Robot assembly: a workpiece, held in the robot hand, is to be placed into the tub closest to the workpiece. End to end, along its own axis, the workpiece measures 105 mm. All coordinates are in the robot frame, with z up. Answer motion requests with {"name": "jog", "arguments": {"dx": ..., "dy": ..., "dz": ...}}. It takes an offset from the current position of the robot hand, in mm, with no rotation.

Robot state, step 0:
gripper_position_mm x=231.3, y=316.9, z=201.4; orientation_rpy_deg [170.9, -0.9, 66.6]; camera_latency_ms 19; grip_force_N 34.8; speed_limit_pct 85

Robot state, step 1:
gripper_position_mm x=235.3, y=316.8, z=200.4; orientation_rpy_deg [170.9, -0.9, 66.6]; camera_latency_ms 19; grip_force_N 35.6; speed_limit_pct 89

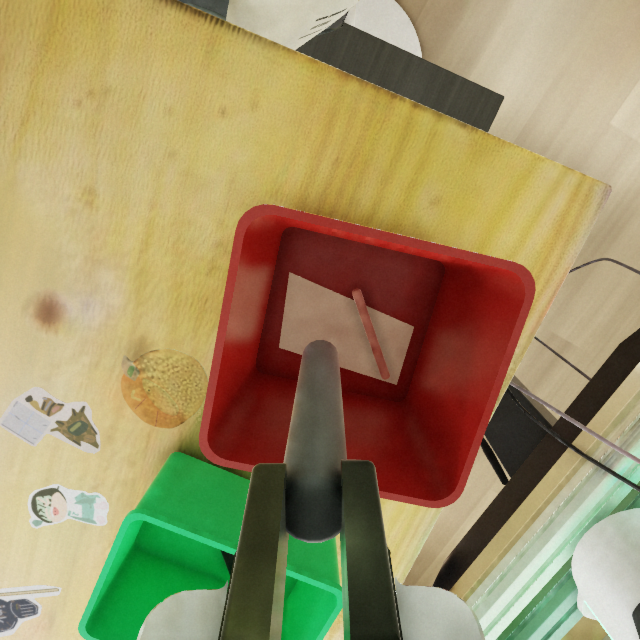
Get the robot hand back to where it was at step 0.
{"name": "jog", "arguments": {"dx": -4.0, "dy": 0.1, "dz": 1.0}}
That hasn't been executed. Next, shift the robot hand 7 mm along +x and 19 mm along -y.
{"name": "jog", "arguments": {"dx": 7.0, "dy": -19.0, "dz": 0.0}}
